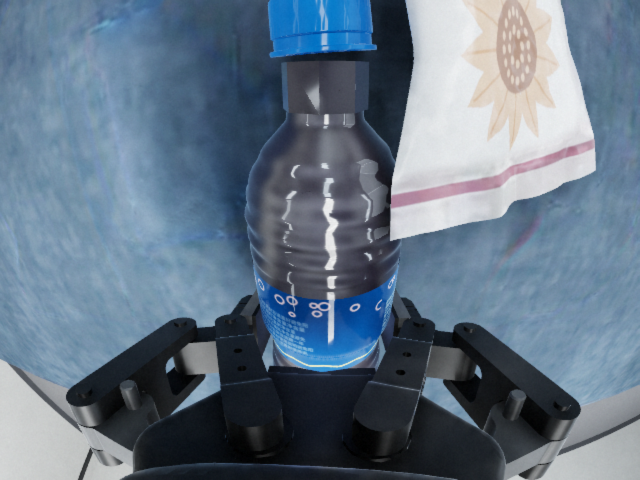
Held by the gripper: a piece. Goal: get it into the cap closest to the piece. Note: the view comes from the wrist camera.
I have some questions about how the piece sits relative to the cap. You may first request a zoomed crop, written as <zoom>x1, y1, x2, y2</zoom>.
<zoom>130, 0, 490, 360</zoom>
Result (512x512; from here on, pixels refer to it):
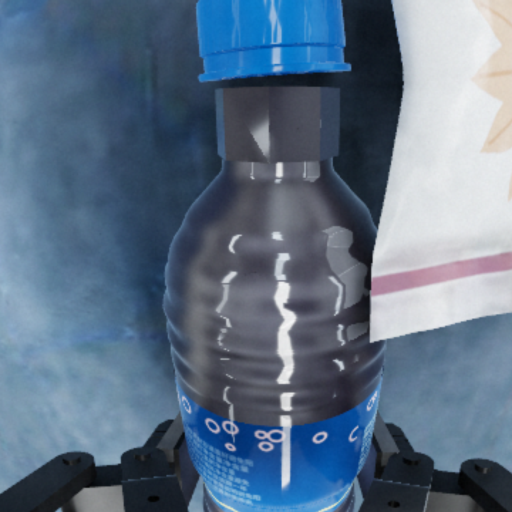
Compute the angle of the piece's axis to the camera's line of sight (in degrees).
89°
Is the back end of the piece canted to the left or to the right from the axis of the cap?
left
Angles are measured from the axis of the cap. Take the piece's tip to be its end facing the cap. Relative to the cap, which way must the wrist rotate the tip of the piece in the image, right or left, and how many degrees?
Left, 4 degrees
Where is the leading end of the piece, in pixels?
(276, 86)
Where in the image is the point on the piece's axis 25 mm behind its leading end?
(277, 198)
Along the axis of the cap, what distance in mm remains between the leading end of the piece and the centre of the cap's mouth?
2.9 mm
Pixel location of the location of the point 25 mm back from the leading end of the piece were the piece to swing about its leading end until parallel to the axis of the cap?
(285, 197)
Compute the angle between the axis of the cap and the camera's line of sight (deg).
89°
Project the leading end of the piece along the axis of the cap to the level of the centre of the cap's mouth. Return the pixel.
(275, 73)
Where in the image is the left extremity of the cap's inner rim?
(216, 79)
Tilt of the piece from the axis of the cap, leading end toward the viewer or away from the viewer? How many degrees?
away, 1°
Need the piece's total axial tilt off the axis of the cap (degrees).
4°
